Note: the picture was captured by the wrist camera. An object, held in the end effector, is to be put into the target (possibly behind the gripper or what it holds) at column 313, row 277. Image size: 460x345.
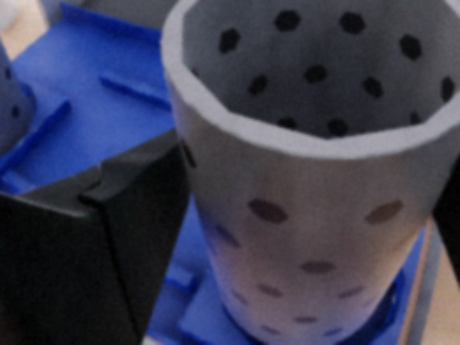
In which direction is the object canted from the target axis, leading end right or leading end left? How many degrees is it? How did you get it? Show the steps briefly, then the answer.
Leading end at [301, 274]
50 mm back along its center line: [310, 204]
If it were straight, that would be at [308, 209]
The difference has a component of 1.3 px right
At about 3.8 px/mm, that's 1.3 / 3.8 = 0.3 mm
Its tail end leans asin(0.3 / 50) = 0° that way
Answer: 0°

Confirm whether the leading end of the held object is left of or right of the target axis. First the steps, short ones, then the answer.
Leading end at [301, 274], target at [313, 277]
Gap along the axis ≈ 2.6 mm
Pushed straight in, it lands at [300, 276]
Its miss has a component of 12.1 px left
Scale that way ≈ 2.79 px/mm
Offset = 12.1 / 2.79 = 4.3 mm
Answer: left

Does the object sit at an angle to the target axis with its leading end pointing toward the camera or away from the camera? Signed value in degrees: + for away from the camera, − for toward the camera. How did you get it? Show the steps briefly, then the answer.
Leading end at [301, 274]
50 mm back along its center line: [310, 204]
If it were straight, that would be at [308, 209]
The difference has a component of 5.2 px away from the camera
At about 3.21 px/mm, that's 5.2 / 3.21 = 1.6 mm
Its tail end leans asin(1.6 / 50) = 2° that way, so its leading end points toward the camera
Answer: -2
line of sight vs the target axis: 20°
